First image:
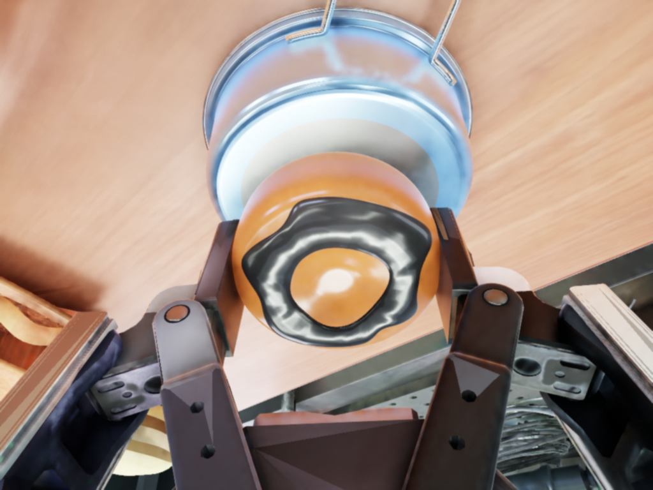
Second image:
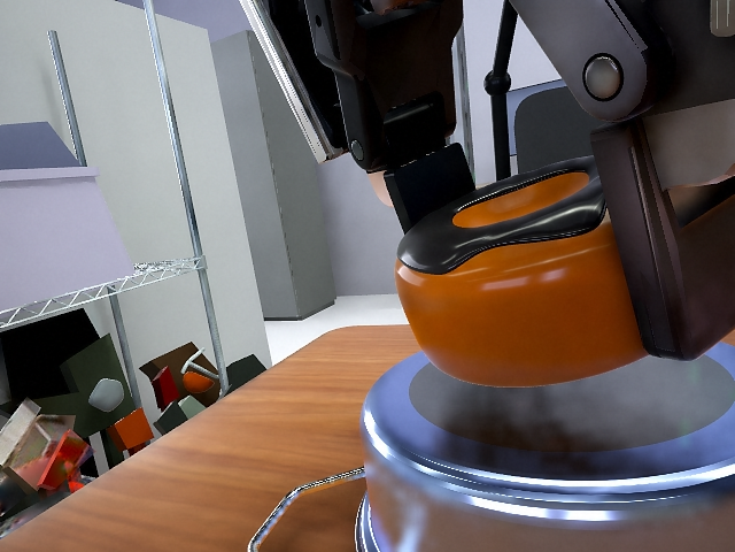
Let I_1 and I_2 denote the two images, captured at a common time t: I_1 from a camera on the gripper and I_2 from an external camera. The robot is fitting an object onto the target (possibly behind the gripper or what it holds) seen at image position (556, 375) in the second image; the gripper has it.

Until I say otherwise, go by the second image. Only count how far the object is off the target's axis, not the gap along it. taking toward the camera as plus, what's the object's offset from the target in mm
+0.9 mm

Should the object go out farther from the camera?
Yes

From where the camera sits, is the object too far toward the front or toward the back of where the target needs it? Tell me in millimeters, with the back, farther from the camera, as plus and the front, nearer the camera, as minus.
-0.9 mm

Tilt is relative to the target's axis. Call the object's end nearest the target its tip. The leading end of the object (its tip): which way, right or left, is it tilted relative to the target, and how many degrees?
Right, 11°

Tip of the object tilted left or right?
Right

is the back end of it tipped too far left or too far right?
left

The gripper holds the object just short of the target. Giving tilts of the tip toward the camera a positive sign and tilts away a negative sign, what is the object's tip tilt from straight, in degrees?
-10°

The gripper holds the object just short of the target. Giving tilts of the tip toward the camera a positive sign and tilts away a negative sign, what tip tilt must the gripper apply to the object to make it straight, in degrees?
+10°

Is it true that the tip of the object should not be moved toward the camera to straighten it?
No

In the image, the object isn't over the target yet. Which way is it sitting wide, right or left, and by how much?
Right, 1.1 mm

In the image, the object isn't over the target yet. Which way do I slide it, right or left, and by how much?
Left, 1.1 mm

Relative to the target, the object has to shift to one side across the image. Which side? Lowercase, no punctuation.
left
